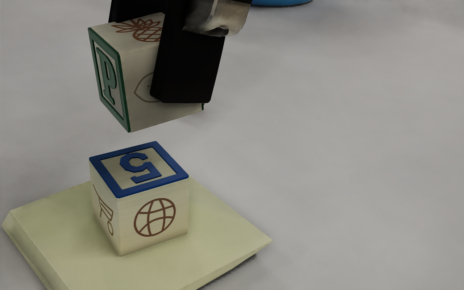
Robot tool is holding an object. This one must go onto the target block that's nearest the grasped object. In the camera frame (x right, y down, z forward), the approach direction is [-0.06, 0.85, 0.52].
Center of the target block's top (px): (138, 166)
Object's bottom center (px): (150, 105)
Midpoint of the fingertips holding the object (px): (153, 84)
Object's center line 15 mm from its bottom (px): (146, 69)
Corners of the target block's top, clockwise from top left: (87, 157), (156, 140), (190, 175), (116, 197)
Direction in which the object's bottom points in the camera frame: [0.02, 0.84, 0.54]
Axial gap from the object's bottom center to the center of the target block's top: 23.1 mm
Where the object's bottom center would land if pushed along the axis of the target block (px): (151, 157)
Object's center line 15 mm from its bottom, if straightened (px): (150, 68)
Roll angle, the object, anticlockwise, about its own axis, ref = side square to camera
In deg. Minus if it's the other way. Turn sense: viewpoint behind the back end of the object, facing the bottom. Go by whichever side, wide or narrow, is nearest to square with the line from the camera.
21
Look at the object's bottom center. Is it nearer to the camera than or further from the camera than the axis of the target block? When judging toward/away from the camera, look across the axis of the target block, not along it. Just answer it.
Further
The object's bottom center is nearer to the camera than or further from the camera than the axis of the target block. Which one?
Further
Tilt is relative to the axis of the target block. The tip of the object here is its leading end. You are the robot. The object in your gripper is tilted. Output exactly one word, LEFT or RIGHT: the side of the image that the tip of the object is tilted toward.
RIGHT
